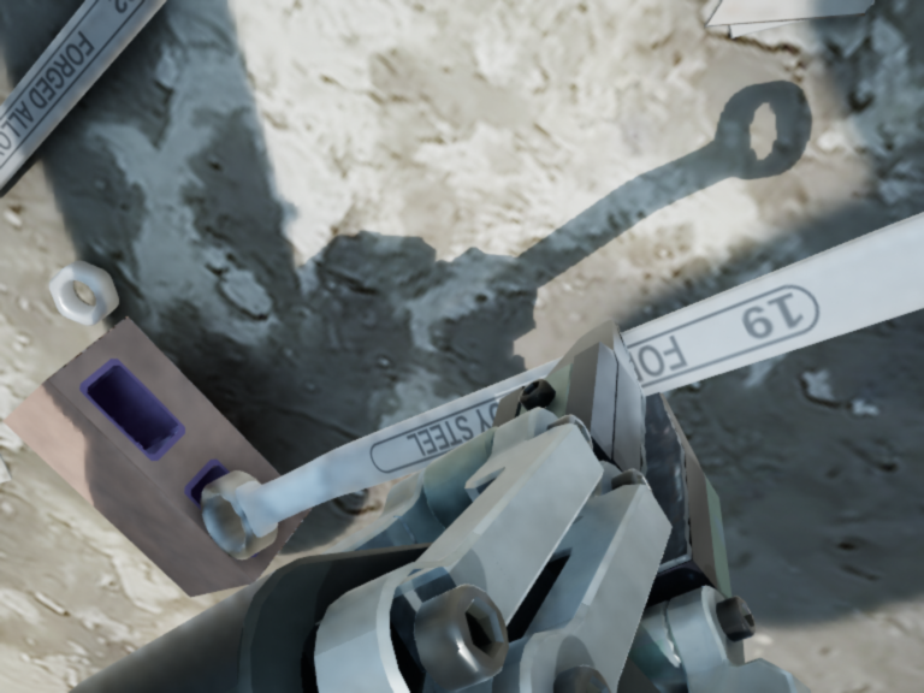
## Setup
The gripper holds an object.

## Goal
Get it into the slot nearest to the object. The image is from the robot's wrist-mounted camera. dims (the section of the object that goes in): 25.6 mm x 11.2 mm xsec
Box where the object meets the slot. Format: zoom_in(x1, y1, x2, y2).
zoom_in(110, 390, 400, 680)
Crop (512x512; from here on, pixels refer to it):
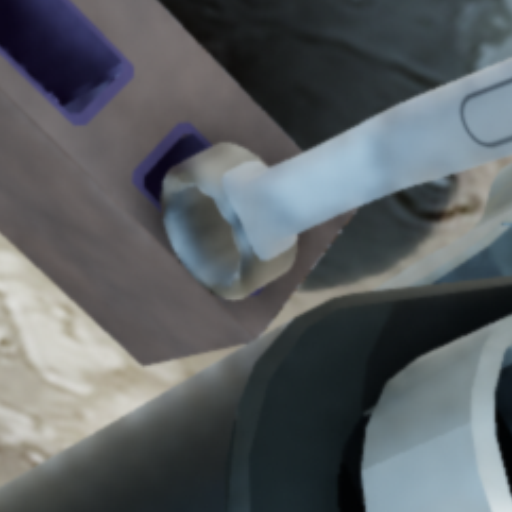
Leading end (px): x=195, y=232
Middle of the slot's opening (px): x=218, y=208
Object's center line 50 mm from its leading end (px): x=341, y=181
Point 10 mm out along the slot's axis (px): x=243, y=199
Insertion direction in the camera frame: [-0.66, 0.31, 0.68]
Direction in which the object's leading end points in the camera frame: [-0.66, 0.31, 0.68]
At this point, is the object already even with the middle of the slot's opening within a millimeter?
Yes
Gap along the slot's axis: 0.6 mm
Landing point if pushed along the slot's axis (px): x=194, y=232
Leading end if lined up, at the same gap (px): x=219, y=208
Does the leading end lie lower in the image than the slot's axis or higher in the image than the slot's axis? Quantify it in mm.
Lower, 2.5 mm
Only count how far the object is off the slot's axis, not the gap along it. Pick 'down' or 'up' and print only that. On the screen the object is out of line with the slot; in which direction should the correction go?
up
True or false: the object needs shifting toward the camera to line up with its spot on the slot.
False
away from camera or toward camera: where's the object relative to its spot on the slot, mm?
toward camera, 5.9 mm
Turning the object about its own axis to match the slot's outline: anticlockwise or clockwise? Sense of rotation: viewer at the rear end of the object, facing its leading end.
Anticlockwise
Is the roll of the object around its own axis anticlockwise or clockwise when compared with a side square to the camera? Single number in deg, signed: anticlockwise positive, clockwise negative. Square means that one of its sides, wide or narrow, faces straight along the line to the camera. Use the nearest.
9
